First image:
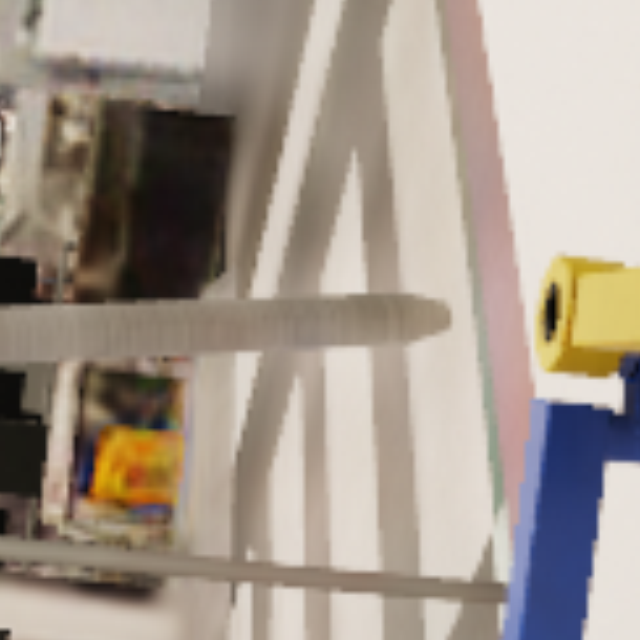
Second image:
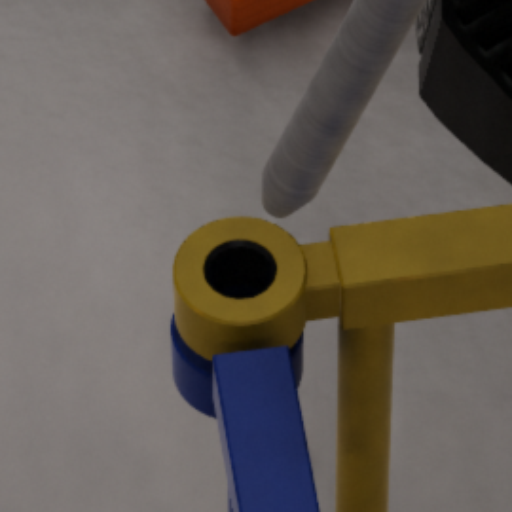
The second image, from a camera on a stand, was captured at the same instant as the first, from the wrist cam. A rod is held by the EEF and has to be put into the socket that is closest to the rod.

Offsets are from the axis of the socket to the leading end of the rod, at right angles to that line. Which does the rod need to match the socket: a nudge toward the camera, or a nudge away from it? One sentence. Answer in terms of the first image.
It needs a nudge away from the camera.
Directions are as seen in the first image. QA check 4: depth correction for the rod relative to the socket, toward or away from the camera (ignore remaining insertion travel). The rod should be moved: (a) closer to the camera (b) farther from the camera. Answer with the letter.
b
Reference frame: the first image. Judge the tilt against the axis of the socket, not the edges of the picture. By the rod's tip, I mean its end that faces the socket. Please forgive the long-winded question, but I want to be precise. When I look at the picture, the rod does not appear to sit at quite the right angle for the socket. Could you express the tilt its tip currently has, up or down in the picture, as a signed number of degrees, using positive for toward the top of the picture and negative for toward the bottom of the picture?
+8°
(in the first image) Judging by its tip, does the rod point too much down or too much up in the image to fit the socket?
up
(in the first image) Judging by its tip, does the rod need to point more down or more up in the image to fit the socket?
down
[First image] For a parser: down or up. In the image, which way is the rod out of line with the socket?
down
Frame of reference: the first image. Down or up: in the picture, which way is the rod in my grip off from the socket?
down
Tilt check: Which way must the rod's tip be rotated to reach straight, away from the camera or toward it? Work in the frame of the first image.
The tip must be rotated 15° toward the camera.
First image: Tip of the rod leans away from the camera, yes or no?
Yes
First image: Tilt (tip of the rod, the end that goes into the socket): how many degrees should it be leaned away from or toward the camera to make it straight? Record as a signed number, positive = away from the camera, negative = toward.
-15°
